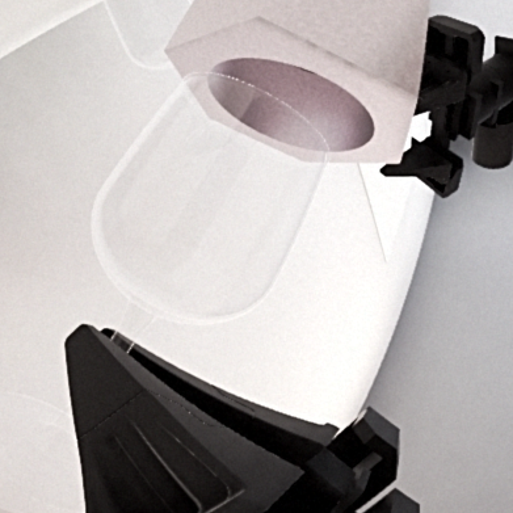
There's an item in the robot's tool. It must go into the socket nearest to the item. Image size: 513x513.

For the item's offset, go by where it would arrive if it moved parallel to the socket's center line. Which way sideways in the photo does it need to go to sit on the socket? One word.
right
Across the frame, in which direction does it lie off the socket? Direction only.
left
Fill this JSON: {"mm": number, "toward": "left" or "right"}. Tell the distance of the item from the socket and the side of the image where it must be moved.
{"mm": 9.2, "toward": "right"}
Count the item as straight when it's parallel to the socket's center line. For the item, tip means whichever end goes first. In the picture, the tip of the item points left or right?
right
